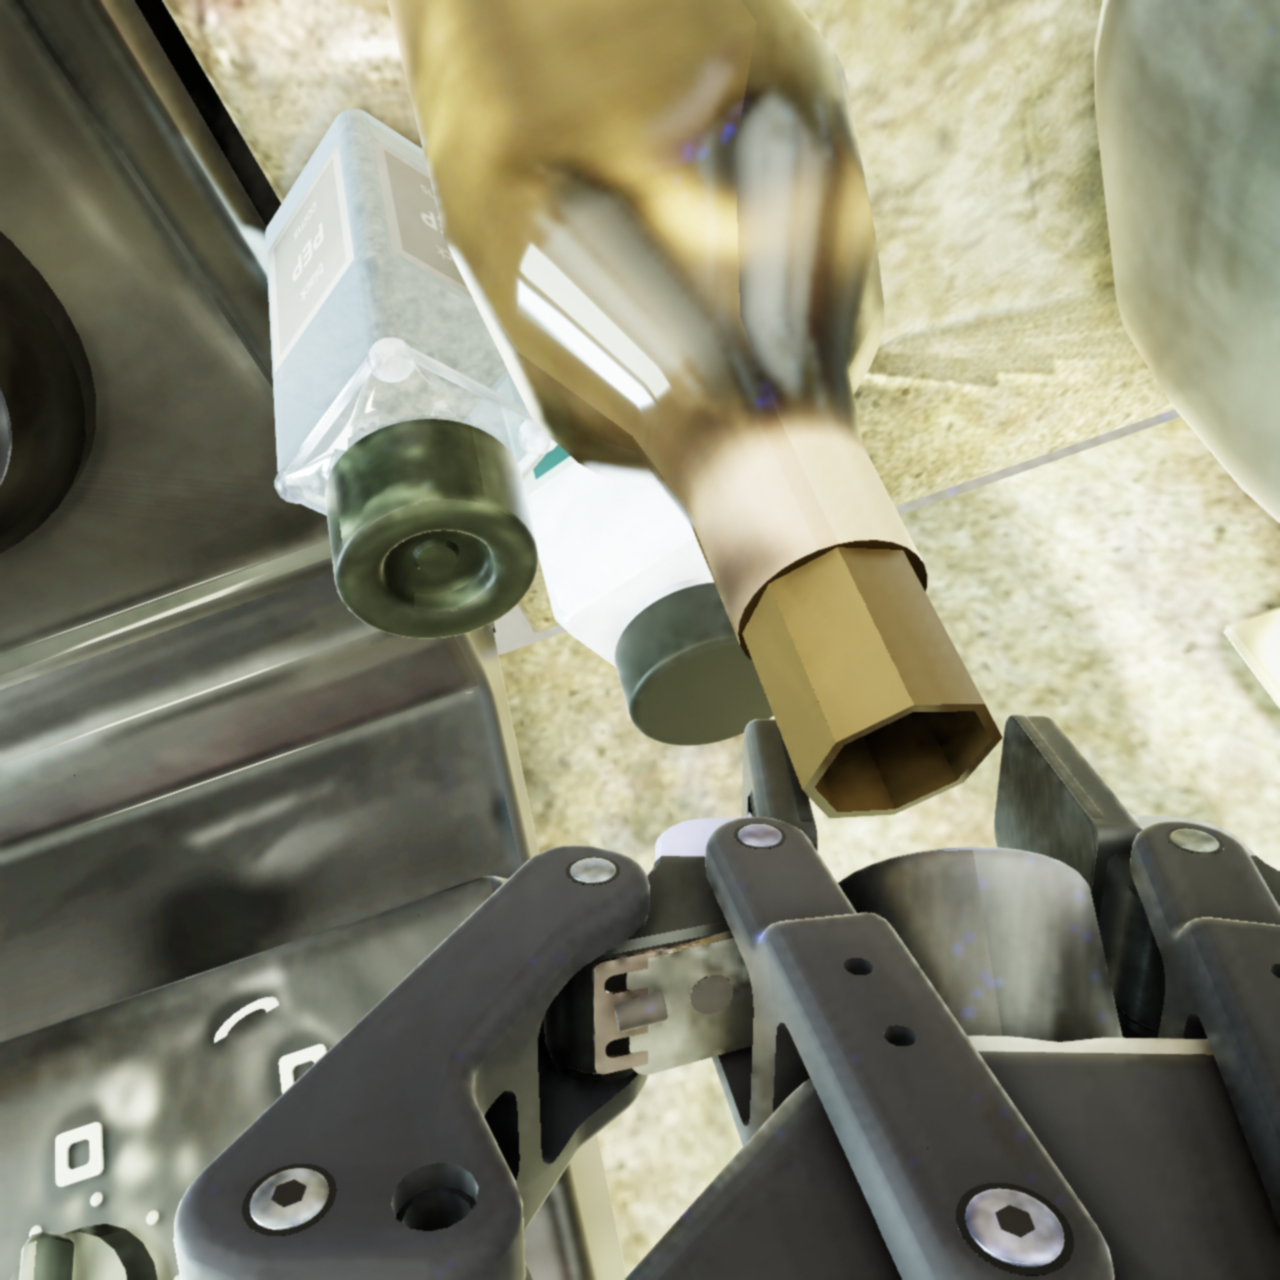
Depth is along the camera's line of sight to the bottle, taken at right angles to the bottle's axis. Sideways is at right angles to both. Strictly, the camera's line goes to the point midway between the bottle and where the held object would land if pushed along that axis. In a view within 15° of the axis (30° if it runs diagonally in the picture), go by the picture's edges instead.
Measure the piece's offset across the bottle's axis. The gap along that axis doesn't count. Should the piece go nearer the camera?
Yes

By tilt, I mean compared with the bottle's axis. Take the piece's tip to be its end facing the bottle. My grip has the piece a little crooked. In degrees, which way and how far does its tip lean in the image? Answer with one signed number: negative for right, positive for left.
-15°
